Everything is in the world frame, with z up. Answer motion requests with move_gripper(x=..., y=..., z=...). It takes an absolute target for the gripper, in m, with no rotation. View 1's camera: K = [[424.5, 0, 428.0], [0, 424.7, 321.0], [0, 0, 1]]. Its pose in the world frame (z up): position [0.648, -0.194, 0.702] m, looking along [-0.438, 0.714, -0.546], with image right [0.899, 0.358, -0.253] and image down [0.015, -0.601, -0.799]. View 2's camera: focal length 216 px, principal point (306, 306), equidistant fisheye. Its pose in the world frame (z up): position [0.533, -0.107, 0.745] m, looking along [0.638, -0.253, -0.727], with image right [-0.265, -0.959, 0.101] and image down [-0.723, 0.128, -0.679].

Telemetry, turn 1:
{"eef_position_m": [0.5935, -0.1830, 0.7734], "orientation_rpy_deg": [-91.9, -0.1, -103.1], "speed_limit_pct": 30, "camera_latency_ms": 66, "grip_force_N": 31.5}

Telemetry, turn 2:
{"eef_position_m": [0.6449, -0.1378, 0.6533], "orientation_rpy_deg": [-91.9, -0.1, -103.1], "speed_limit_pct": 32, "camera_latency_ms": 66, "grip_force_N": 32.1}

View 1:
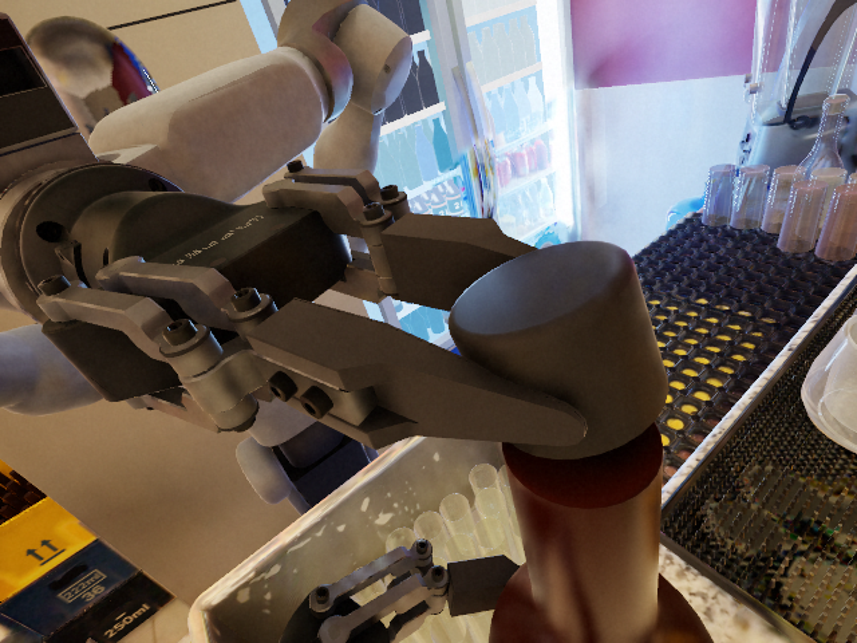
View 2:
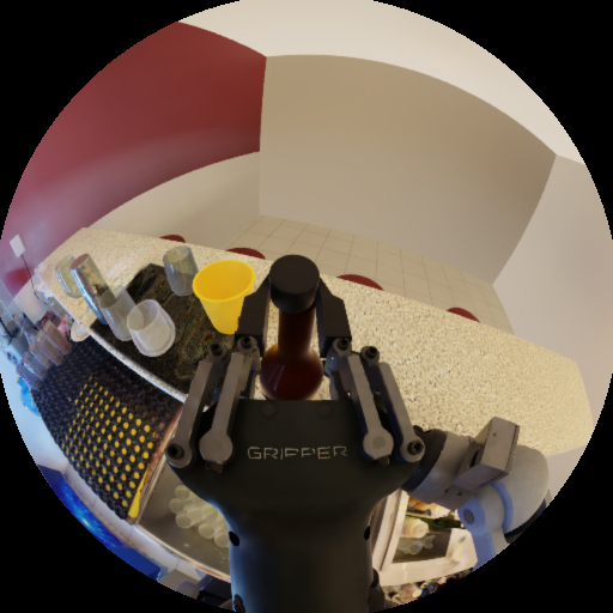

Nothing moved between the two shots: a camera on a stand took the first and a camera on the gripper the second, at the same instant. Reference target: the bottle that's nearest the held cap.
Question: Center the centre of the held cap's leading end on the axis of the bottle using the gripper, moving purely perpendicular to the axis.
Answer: move_gripper(x=0.6454, y=-0.1429, z=0.6533)
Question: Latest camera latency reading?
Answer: 66 ms
